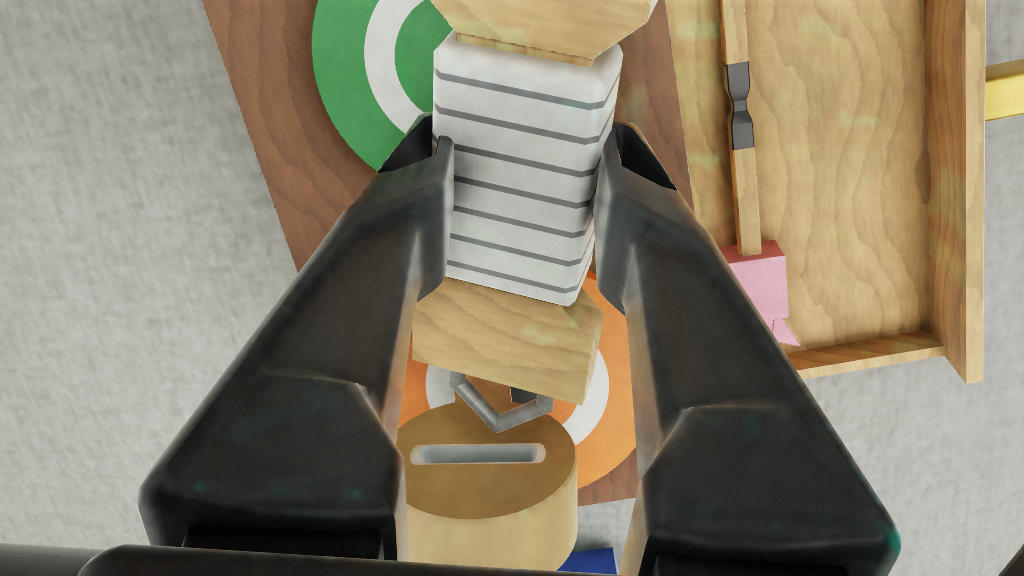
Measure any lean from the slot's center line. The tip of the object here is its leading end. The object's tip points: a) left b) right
a
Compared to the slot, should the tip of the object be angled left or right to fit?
Right.
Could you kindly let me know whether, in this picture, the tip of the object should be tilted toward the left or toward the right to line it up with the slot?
The tip should be tilted toward the right.
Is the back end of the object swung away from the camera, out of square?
No
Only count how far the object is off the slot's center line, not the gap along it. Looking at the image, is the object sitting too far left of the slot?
No
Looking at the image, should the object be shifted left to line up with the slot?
Yes
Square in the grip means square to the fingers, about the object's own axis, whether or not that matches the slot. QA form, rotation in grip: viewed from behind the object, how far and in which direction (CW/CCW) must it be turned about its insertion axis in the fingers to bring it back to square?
16° CCW
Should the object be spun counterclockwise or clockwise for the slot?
Counterclockwise
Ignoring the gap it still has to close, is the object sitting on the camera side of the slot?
No
